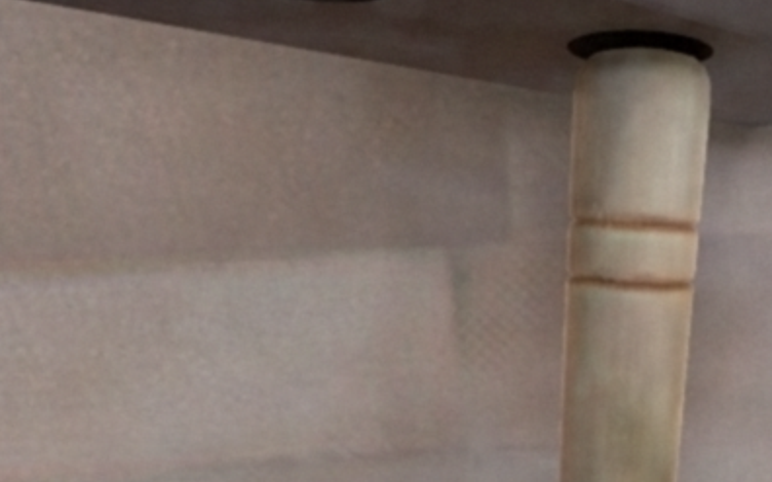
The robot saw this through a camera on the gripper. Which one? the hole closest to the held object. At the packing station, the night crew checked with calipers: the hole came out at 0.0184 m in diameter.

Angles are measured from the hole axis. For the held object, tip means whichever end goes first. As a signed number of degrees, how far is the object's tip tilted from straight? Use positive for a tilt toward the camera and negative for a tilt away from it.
+2°
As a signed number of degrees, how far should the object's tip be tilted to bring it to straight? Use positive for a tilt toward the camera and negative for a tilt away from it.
-2°
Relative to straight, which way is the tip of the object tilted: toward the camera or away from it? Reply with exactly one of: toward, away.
toward
